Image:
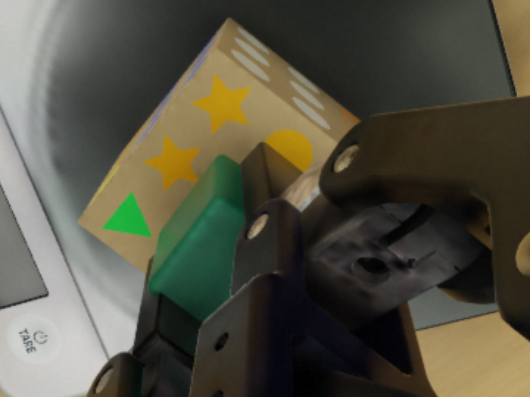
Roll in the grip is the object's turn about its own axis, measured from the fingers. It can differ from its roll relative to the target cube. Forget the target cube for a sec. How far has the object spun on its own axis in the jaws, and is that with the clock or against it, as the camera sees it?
6 degrees against the clock
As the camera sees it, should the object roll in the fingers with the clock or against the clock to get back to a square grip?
with the clock
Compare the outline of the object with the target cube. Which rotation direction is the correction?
Clockwise
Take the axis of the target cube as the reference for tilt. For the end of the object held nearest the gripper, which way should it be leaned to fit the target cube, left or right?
left
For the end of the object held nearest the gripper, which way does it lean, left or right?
right
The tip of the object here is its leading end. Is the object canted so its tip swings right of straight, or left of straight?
Left
